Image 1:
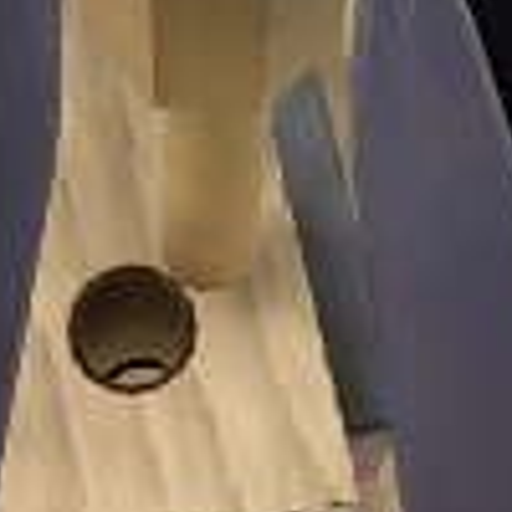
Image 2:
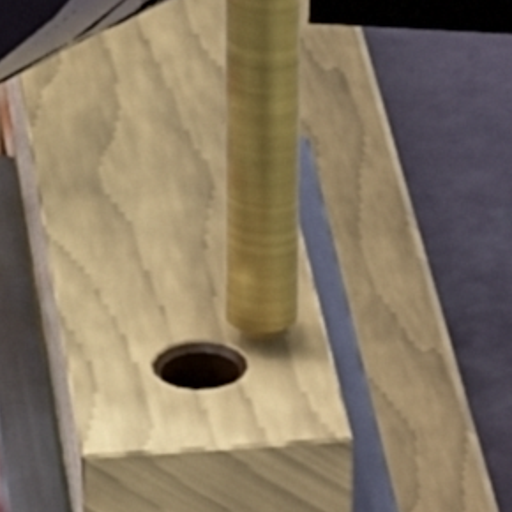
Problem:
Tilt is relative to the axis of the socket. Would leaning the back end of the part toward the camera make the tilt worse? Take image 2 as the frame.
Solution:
No
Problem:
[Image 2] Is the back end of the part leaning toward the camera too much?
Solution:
No
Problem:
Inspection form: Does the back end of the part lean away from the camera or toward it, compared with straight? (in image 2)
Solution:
The back end leans 3° away from the camera.
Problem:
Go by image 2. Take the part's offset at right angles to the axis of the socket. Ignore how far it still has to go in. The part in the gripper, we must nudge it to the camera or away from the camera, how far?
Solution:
To the camera, 4.0 mm.
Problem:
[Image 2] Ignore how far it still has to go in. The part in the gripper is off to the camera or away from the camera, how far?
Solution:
Away from the camera, 4.0 mm.
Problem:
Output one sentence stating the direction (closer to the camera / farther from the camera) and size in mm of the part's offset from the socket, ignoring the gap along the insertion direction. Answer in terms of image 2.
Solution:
The part is 4.0 mm farther from the camera.
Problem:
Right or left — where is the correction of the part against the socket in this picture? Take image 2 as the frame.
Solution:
Left
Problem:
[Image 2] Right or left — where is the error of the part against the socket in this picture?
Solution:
Right
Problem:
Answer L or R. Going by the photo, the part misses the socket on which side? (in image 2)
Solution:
R
